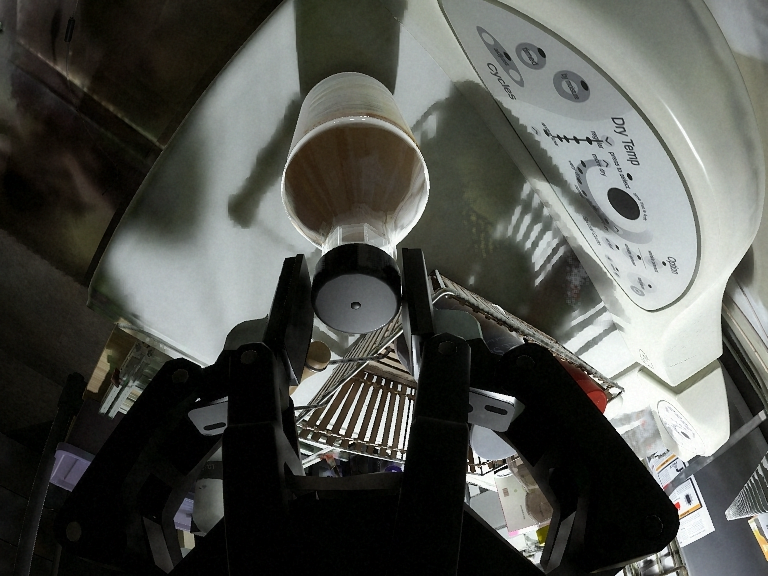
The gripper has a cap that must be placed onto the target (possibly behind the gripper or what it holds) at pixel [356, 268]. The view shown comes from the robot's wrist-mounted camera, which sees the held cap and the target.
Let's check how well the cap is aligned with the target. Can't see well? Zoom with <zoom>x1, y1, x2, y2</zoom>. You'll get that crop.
<zoom>280, 190, 420, 330</zoom>
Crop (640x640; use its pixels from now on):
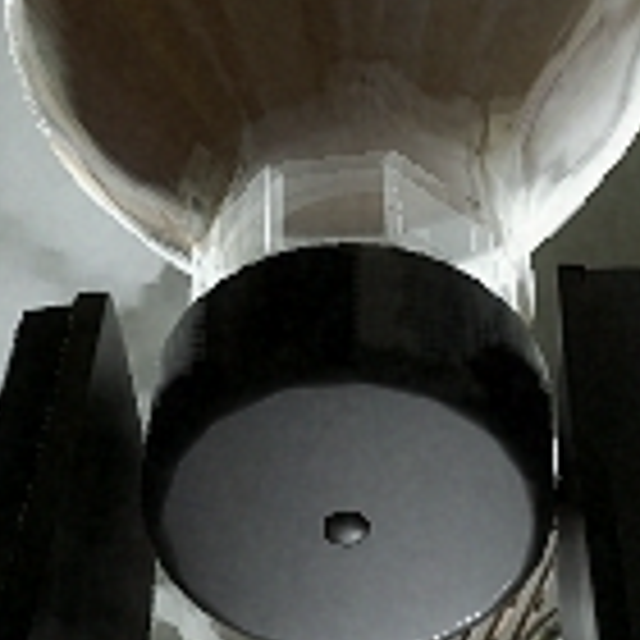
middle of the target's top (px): (351, 357)
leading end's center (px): (351, 405)
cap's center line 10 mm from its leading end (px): (345, 496)
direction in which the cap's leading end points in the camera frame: [-0.01, -0.66, 0.75]
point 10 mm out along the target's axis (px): (356, 446)
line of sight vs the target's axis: 39 degrees
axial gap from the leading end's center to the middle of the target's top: 3.2 mm
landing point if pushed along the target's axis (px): (349, 378)
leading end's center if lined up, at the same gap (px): (353, 384)
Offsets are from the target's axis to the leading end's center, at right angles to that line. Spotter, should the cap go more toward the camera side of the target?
Yes
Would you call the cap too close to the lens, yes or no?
No
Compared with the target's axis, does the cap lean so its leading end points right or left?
right
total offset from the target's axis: 2.1 mm
